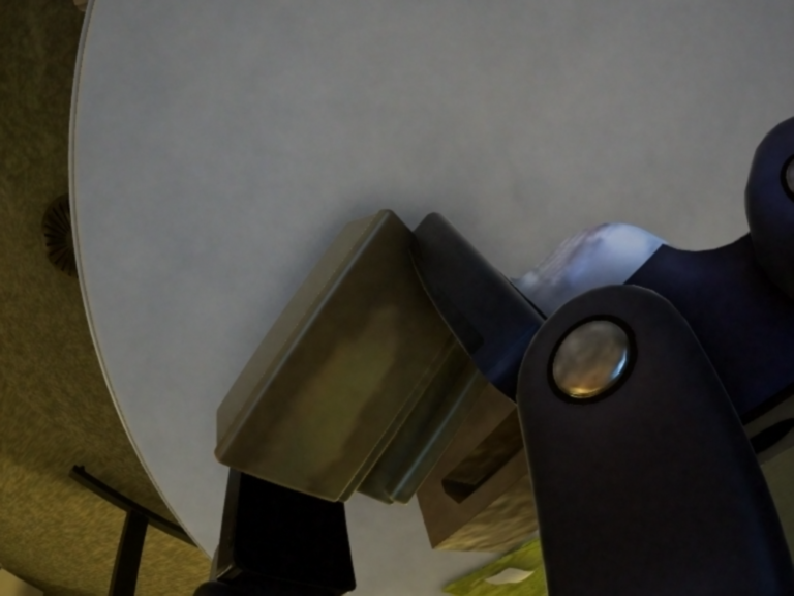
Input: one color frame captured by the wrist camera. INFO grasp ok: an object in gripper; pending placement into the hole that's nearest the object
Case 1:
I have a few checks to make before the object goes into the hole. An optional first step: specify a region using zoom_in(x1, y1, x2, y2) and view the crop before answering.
zoom_in(160, 116, 640, 596)
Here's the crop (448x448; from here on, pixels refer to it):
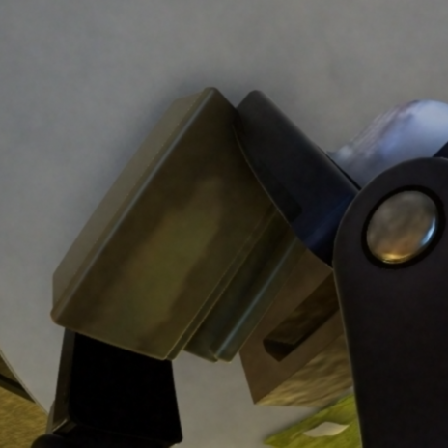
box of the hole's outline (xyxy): [263, 232, 381, 358]
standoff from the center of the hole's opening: 18 mm
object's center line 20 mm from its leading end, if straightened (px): (195,265)
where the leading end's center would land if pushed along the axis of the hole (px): (319,306)
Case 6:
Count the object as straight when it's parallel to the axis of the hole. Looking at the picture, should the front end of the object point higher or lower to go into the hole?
higher
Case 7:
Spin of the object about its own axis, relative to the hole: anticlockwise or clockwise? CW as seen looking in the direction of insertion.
anticlockwise
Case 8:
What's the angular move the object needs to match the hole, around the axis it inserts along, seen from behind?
26 degrees clockwise
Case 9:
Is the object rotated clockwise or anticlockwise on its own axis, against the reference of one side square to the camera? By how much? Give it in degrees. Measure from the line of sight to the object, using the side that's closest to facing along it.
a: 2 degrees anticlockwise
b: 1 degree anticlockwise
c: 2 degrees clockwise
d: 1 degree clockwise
c
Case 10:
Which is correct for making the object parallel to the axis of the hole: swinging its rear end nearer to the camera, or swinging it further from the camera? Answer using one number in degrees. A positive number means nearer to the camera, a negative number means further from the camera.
-1
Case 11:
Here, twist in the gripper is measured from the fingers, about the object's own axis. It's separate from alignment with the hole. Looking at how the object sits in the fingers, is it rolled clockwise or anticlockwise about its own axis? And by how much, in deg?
26 degrees anticlockwise
